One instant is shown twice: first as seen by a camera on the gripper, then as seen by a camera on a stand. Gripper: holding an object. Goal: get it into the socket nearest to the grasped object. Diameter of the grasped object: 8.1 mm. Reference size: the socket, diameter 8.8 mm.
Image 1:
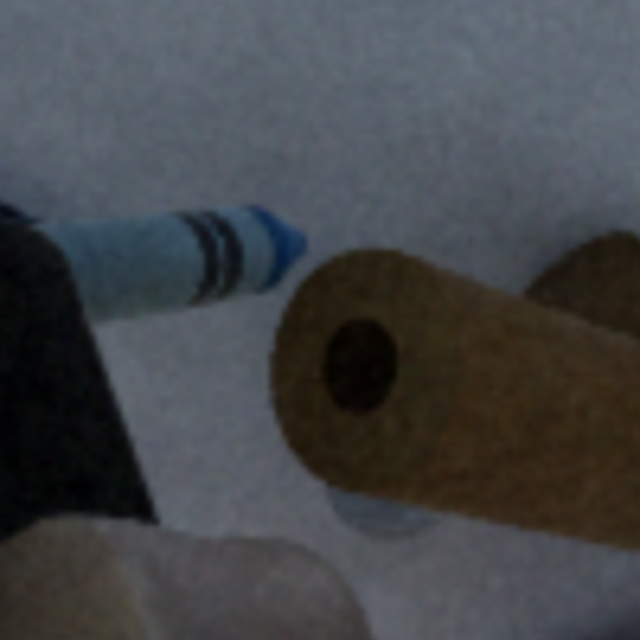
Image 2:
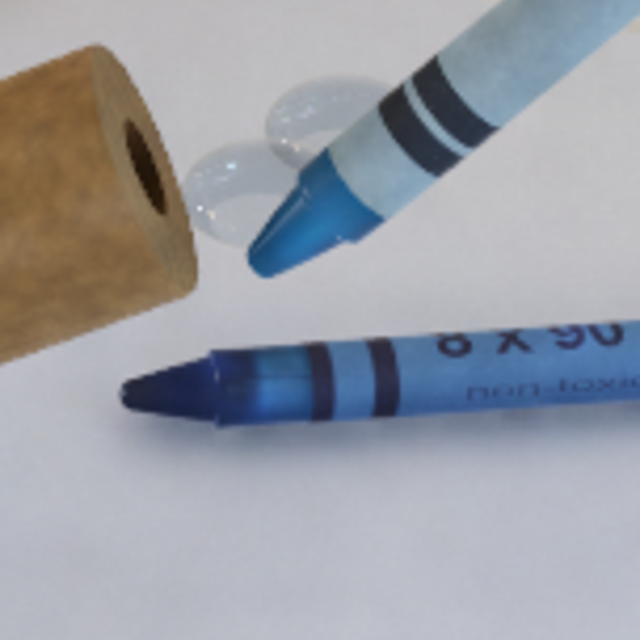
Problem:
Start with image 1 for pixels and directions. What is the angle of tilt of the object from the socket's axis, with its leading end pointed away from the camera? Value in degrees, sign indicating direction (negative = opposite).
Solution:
16
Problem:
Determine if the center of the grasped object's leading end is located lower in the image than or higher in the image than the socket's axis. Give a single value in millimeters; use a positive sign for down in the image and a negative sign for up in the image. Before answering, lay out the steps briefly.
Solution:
Leading end at x=296, y=243, socket at x=359, y=365
Gap along the axis ≈ 4.8 mm
Pushed straight in, it lands at x=327, y=254
Its miss has a component of 95.3 px up in the image
Scale that way ≈ 10.55 px/mm
Offset = 95.3 / 10.55 = 9.0 mm
Final answer: -9.0
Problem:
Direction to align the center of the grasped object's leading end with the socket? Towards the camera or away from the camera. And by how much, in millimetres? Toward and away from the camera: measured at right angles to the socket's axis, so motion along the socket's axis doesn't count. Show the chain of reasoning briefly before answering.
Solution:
Image 1: leading end at x=296, y=243, socket at x=359, y=365
Image 2: leading end at x=252, y=269, socket at x=145, y=167
Let g be the gap along the axis, d the offset away from image 1's camera, and s the offset downward in image 1
s ≈ -9.0 mm
In image 1 it looks 8.3 mm out along the axis: 0.62 g + 0.78 d + 0.04 s = 8.3
In image 2 it looks 5.4 mm out along the axis: 0.98 g + 0.19 d + 0.08 s = 5.4
Solving: g = 4.8 mm, d = 7.3 mm
Final answer: towards, 7.3 mm
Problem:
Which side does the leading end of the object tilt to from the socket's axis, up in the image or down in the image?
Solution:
up
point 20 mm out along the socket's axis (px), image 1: x=218, y=323
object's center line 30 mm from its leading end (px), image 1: x=128, y=267
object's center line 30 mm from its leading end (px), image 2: x=519, y=49
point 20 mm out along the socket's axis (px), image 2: x=367, y=83
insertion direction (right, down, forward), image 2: [-0.90, 0.36, 0.24]
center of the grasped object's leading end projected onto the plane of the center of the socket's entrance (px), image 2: x=200, y=288
